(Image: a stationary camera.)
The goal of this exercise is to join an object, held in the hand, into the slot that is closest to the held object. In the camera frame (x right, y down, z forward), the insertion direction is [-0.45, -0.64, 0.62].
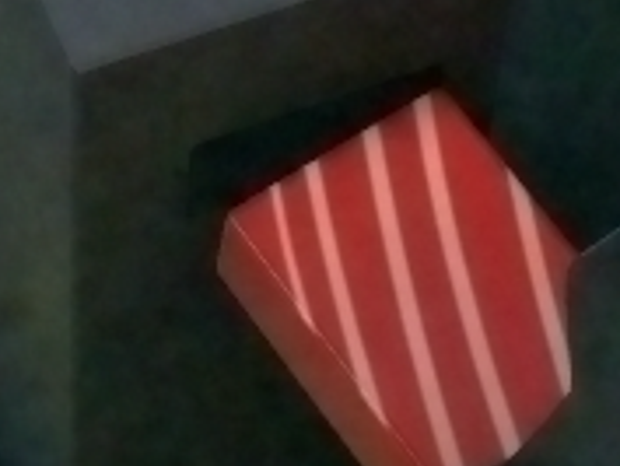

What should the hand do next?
Tilt the object's back end 10 degrees left and 10 degrees to the near side, pivoting on its leading end. Then push it straight in.
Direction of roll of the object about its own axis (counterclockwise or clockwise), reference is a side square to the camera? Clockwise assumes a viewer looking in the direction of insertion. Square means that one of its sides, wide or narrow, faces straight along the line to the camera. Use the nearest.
clockwise
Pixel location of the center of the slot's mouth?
(315, 140)
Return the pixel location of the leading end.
(327, 173)
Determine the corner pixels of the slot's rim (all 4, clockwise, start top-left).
(189, 146), (443, 61), (434, 134), (186, 220)
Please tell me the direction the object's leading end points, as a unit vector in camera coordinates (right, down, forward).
[-0.61, -0.66, 0.44]
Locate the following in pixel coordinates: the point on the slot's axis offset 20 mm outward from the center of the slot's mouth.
(403, 311)
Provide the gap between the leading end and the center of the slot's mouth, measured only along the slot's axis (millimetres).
3.8
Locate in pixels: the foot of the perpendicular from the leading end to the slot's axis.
(332, 172)
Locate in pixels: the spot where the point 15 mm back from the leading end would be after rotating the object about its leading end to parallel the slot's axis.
(393, 302)
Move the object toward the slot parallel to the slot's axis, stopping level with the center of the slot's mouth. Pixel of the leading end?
(310, 142)
